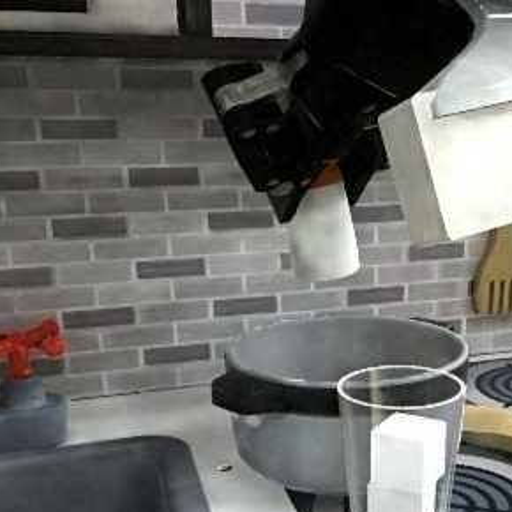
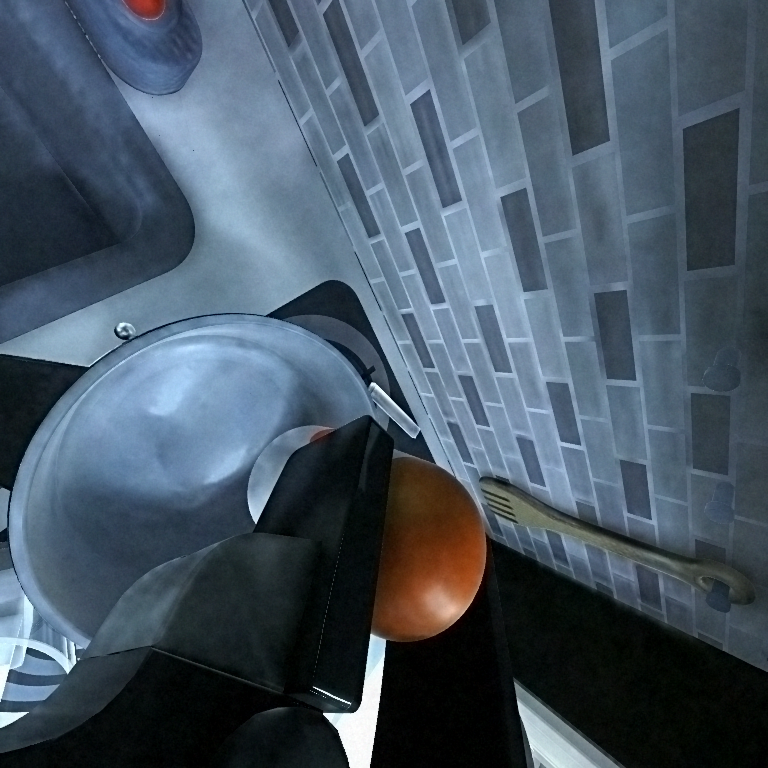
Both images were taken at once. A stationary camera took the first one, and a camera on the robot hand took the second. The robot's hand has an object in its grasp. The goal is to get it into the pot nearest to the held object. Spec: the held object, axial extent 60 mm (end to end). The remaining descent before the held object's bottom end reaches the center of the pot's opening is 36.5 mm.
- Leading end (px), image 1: [326, 272]
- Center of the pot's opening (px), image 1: [347, 344]
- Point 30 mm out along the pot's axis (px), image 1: [346, 287]
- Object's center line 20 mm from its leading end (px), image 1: [321, 234]
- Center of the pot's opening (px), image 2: [254, 484]
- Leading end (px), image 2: [307, 483]
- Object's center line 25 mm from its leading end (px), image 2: [347, 507]
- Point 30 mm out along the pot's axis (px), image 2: [288, 514]
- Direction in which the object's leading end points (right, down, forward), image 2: [-0.55, 0.02, 0.83]
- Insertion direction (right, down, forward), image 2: [-0.64, -0.08, 0.77]
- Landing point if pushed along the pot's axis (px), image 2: [261, 453]
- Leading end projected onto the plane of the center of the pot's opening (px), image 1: [328, 341]
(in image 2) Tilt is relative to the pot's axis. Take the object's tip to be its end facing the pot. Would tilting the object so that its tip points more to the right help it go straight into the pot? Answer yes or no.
no
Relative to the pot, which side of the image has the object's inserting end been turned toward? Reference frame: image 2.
Right
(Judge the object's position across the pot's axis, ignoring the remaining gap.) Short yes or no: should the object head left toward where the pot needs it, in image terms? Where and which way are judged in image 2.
Yes
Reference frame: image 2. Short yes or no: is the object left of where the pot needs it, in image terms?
No
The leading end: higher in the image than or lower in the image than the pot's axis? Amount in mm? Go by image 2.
11 mm higher
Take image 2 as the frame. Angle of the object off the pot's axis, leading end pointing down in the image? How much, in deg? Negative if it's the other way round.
6.2
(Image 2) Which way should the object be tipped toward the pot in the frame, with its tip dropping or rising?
rising
